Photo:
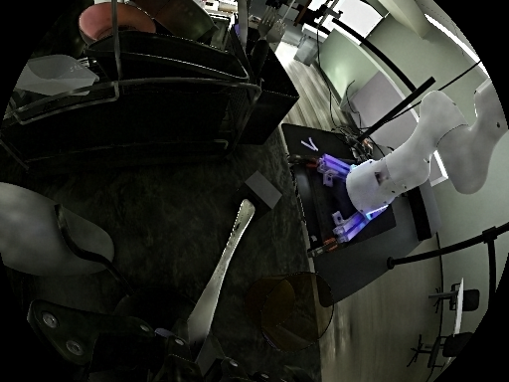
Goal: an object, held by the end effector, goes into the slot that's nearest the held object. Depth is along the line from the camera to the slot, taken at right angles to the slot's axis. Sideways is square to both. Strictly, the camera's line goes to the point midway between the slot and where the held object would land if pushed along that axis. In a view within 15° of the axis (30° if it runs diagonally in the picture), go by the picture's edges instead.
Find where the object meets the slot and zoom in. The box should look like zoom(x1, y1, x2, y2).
zoom(190, 150, 290, 250)
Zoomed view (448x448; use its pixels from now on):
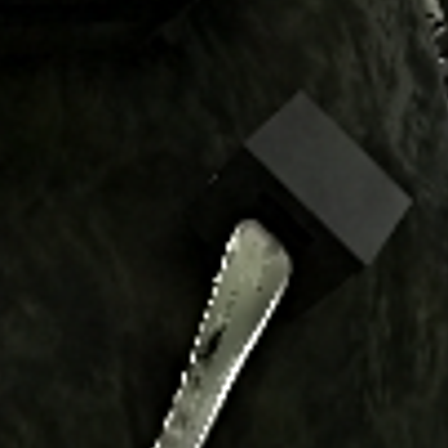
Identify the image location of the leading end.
(269, 235)
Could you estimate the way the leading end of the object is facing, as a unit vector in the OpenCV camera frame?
[0.22, -0.50, 0.84]
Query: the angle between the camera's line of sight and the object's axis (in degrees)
37
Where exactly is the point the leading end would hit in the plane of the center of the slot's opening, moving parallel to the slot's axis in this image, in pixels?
(289, 212)
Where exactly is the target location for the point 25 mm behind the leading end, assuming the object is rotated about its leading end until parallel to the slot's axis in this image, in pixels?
(224, 286)
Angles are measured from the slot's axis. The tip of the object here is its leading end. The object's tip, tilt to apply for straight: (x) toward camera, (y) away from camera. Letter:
x
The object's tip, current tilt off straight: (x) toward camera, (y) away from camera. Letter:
y
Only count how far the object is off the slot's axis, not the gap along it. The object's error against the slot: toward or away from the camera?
Toward
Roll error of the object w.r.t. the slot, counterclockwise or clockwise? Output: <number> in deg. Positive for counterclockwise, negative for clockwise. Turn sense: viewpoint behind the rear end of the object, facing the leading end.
-7
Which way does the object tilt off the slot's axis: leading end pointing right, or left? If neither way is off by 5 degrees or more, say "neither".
Left
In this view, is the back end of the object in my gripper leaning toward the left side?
No
